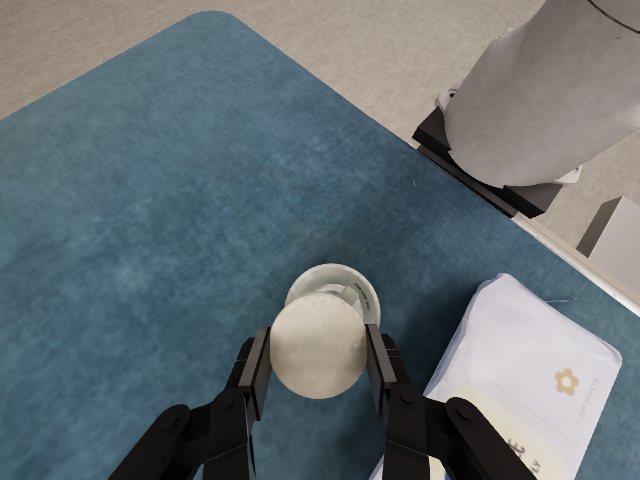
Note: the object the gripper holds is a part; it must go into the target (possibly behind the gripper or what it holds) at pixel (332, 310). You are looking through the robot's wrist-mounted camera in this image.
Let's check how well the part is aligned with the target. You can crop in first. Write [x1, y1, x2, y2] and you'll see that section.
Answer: [180, 160, 440, 420]
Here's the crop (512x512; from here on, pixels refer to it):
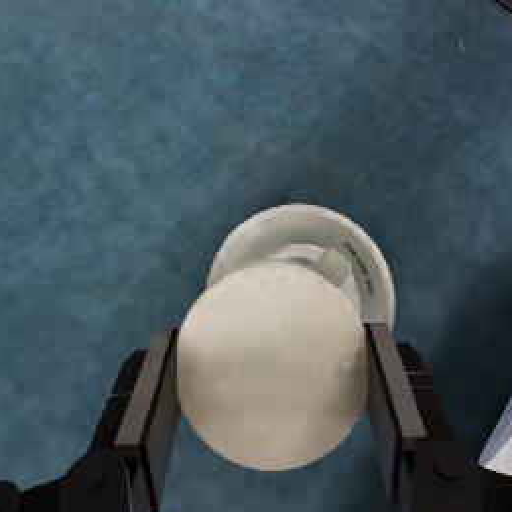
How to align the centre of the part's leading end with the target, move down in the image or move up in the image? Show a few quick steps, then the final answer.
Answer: Leading end at (273, 344), target at (300, 297)
Gap along the axis ≈ 28.9 mm
Pushed straight in, it lands at (272, 336)
Its miss has a component of 39.9 px down in the image
Scale that way ≈ 2.79 px/mm
Offset = 39.9 / 2.79 = 14.3 mm
=> up
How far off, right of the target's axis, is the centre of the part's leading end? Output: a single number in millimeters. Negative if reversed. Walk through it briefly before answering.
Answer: Leading end at (273, 344), target at (300, 297)
Gap along the axis ≈ 28.9 mm
Pushed straight in, it lands at (272, 336)
Its miss has a component of 28.3 px left
Scale that way ≈ 2.63 px/mm
Offset = 28.3 / 2.63 = 10.8 mm
=> -10.8
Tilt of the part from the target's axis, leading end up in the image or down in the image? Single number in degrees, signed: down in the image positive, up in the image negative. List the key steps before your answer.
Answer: Leading end at (273, 344)
10 mm back along its center line: (272, 355)
If it were straight, that would be at (273, 347)
The difference has a component of 7.4 px down in the image
At about 3.7 px/mm, that's 7.4 / 3.7 = 2.0 mm
Its tail end leans asin(2.0 / 10) = 12° that way, so its leading end points up in the image
=> -12
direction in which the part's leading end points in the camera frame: [0.01, 0.10, 0.99]
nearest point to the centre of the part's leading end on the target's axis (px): (306, 296)
